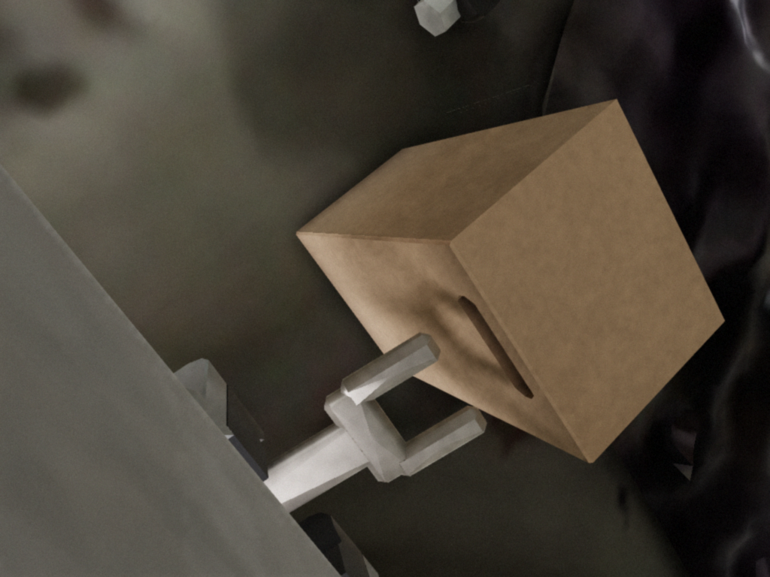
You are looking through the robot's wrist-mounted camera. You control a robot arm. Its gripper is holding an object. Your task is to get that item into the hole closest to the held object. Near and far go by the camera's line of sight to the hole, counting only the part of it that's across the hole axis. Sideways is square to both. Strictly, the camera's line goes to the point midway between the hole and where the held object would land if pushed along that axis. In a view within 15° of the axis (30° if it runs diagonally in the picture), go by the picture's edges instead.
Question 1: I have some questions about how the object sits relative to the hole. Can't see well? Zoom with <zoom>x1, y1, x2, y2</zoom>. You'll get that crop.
<zoom>250, 157, 670, 577</zoom>
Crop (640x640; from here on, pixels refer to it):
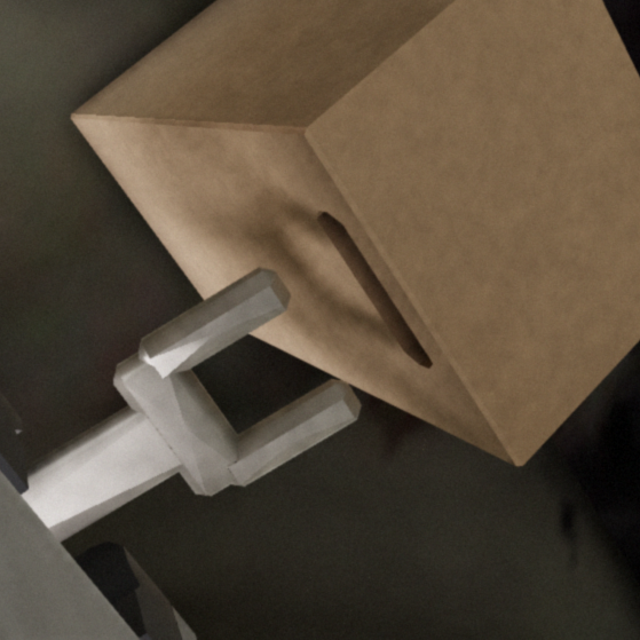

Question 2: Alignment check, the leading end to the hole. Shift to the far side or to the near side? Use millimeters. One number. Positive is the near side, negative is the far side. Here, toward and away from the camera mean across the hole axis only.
0

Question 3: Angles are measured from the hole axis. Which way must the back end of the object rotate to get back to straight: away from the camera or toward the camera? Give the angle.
Toward the camera, 17°

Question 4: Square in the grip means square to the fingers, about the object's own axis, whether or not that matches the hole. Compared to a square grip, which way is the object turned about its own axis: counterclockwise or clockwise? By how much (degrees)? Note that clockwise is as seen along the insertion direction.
0°

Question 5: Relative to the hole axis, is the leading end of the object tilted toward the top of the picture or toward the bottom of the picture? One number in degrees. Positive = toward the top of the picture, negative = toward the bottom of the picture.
-12

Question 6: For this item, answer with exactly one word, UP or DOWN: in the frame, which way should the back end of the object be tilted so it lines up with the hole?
DOWN
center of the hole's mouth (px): [375, 291]
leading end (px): [319, 339]
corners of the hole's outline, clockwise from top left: [310, 208], [335, 214], [438, 372], [410, 360]
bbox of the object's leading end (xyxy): [271, 262, 365, 412]
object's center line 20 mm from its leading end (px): [151, 440]
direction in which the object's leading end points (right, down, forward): [0.85, -0.52, -0.06]
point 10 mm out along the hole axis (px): [306, 357]
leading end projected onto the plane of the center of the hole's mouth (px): [372, 289]
